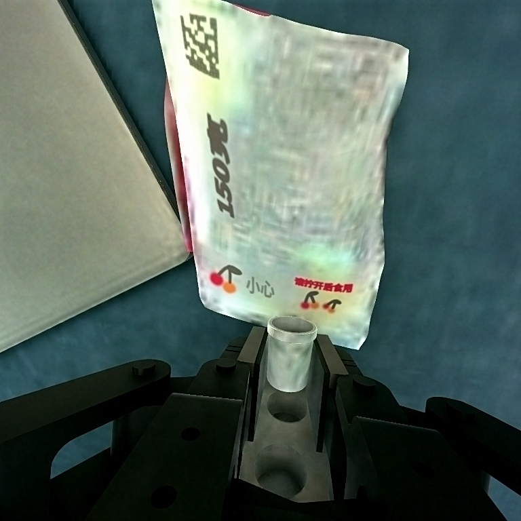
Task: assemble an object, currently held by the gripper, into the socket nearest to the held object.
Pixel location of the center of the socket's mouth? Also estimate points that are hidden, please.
(280, 468)

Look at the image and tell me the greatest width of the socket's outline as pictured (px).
57

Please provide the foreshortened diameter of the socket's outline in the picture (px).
51

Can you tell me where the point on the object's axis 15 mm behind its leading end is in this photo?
(290, 342)

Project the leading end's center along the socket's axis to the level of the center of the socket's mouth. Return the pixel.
(281, 445)

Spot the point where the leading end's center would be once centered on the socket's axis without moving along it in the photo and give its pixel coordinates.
(286, 400)

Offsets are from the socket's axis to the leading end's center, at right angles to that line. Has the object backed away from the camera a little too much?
Yes

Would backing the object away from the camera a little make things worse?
Yes

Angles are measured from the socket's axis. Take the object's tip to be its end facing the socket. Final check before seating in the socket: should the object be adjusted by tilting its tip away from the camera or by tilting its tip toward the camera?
It should be adjusted by tilting its tip 7° away from the camera.
